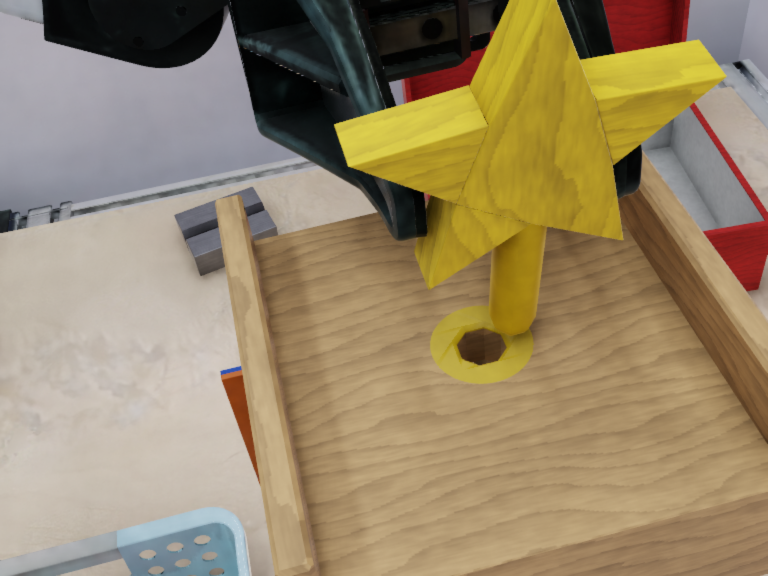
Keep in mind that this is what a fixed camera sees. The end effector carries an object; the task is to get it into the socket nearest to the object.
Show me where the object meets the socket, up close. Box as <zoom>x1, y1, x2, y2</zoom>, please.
<zoom>390, 210, 590, 410</zoom>
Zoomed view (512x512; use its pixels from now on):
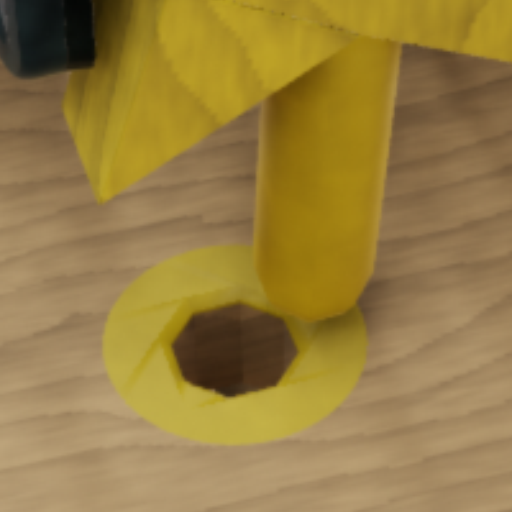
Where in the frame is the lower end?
x=311, y=285
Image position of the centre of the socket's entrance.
x=233, y=340
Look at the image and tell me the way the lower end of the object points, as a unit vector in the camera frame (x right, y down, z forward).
[0.06, 0.59, 0.80]
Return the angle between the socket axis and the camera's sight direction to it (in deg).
41
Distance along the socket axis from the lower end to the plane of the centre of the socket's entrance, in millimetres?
3.4 mm
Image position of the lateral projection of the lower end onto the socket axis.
x=232, y=316
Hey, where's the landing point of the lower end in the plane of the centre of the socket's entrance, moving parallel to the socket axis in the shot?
x=311, y=310
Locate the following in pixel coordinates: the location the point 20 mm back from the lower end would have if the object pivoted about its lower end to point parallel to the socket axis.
x=310, y=127
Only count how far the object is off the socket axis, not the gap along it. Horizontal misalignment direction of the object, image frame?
right
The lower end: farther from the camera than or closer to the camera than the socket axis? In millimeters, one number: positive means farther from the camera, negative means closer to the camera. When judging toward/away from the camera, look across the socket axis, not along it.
+3.6
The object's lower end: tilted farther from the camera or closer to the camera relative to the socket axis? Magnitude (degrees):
8° farther
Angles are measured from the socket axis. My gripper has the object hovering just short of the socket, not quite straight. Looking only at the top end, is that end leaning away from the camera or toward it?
Toward the camera.
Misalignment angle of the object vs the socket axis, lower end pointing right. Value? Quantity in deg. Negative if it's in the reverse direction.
-3
